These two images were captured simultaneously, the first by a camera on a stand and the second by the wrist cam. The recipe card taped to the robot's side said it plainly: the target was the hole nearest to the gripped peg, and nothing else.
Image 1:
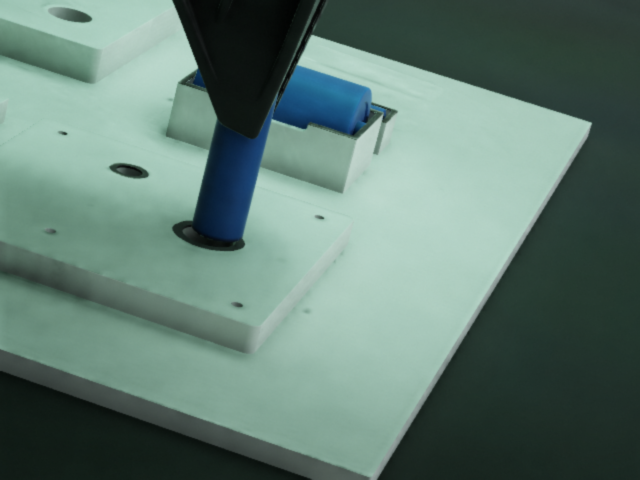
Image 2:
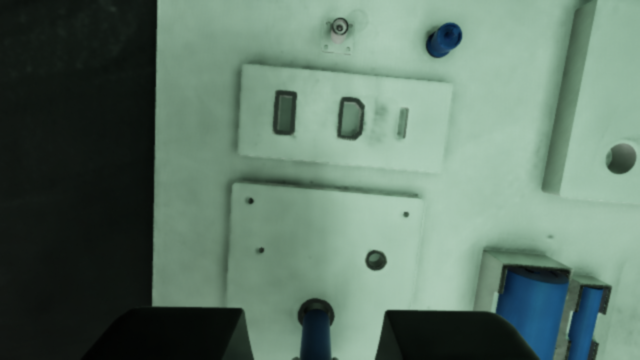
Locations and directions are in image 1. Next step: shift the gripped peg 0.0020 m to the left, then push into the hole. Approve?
Yes. It's already straight, so go ahead.

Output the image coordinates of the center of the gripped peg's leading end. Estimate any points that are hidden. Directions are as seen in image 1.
(216, 232)

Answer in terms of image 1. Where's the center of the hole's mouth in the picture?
(209, 235)

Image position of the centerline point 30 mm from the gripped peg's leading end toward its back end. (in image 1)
(238, 141)

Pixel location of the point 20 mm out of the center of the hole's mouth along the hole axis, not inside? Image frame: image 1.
(223, 175)

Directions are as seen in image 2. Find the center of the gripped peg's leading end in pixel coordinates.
(316, 320)

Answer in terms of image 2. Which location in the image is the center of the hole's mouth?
(316, 315)

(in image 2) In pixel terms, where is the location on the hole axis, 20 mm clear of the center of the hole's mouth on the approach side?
(315, 337)

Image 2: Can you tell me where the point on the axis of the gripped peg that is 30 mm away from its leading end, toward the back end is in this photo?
(315, 356)

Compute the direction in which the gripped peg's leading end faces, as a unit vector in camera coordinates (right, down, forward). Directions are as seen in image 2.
[0.00, -0.13, 0.99]

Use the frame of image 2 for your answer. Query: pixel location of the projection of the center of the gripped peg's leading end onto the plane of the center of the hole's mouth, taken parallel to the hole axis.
(316, 319)

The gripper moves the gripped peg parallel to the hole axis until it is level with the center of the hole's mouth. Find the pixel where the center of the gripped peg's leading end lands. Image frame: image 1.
(215, 237)

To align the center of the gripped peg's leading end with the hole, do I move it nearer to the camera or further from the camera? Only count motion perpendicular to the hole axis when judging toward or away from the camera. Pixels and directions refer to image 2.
Nearer
